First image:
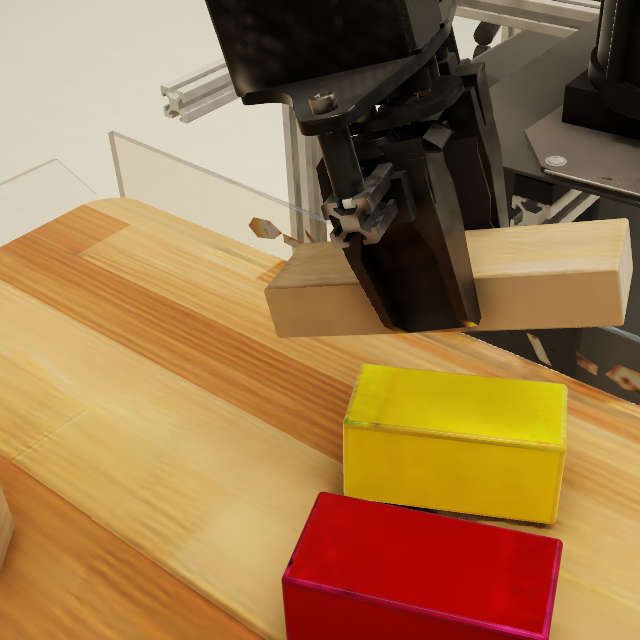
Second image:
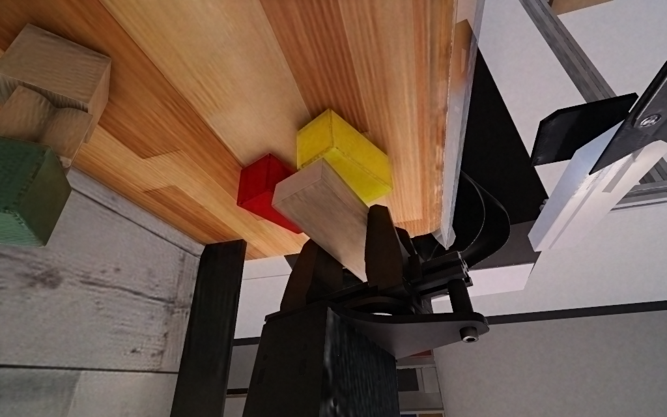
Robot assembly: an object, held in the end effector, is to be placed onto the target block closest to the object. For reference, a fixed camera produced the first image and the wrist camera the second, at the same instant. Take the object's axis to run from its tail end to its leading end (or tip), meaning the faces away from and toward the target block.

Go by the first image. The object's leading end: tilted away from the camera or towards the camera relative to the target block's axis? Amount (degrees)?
towards, 7.3 degrees
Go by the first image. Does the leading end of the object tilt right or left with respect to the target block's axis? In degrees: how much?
right, 12.0 degrees
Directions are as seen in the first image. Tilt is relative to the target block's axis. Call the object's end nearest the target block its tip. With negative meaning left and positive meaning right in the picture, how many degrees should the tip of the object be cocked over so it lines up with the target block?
-12.0°
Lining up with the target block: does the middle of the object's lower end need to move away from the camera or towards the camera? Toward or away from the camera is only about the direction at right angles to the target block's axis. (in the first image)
towards
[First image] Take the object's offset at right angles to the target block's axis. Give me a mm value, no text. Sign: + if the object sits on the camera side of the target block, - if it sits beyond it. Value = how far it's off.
-2.7
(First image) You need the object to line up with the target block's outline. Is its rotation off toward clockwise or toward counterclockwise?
It's off toward clockwise.
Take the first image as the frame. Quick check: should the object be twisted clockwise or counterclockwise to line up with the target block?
counterclockwise
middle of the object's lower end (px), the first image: [450, 305]
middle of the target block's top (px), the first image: [457, 401]
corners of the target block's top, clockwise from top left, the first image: [360, 360], [568, 381], [567, 449], [341, 423]
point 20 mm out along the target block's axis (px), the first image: [460, 344]
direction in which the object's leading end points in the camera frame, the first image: [0.23, 0.87, 0.44]
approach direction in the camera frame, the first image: [0.05, 0.81, 0.58]
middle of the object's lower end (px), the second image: [352, 223]
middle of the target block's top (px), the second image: [348, 181]
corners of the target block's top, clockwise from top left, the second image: [295, 170], [332, 146], [395, 191], [360, 207]
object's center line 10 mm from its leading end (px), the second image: [352, 238]
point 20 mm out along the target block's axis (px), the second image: [351, 210]
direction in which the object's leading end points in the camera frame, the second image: [0.02, -0.72, 0.69]
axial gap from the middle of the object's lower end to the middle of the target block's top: 0.0304 m
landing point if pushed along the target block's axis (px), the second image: [348, 177]
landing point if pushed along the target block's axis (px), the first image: [446, 395]
